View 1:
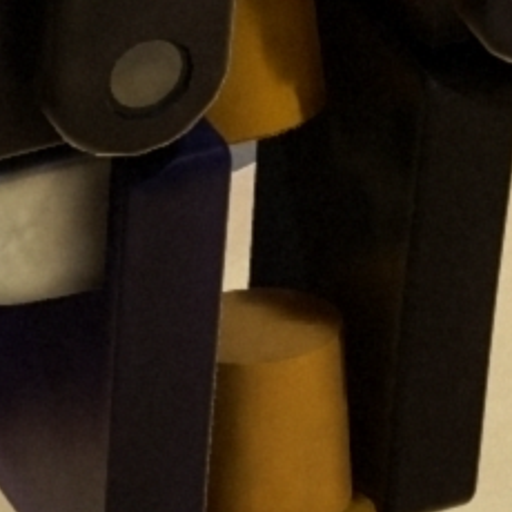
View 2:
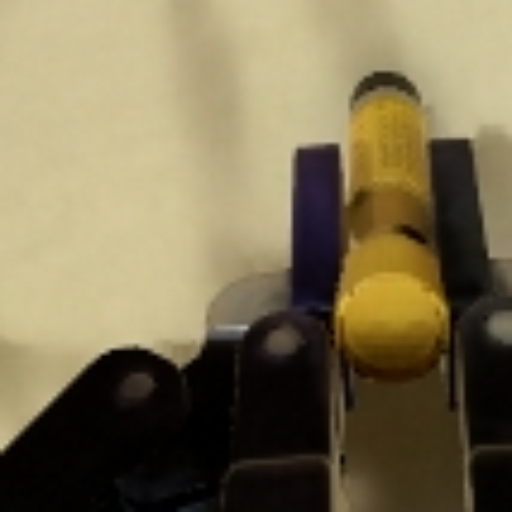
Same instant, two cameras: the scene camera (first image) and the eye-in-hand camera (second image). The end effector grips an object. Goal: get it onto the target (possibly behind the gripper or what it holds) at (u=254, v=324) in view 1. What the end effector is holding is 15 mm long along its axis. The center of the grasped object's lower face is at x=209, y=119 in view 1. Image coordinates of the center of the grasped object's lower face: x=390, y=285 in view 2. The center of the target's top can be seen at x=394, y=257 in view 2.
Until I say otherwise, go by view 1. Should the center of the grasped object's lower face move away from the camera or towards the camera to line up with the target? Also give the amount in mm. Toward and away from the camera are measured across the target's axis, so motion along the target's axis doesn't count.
Towards, 2.5 mm
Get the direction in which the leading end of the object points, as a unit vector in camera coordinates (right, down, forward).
[0.12, 0.95, 0.28]
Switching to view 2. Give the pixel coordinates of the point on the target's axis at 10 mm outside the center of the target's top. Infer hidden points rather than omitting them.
x=396, y=291
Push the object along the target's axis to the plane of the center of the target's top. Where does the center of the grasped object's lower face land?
x=388, y=239
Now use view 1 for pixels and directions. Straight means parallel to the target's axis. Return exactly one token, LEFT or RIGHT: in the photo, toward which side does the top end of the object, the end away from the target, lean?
LEFT
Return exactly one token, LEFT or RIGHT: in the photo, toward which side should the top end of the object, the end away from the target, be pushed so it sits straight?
RIGHT
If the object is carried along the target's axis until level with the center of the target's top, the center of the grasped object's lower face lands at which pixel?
x=221, y=310
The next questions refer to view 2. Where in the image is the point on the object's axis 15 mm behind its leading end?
x=391, y=329
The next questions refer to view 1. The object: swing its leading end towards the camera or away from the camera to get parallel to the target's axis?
Away
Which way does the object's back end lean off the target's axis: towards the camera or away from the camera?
Away
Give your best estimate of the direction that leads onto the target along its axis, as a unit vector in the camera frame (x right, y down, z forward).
[0.05, 0.91, 0.41]
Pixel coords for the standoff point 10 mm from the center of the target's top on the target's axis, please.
x=245, y=184
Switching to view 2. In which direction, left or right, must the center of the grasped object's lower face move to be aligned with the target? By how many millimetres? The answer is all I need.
Right, 0.9 mm
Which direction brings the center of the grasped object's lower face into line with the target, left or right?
Right
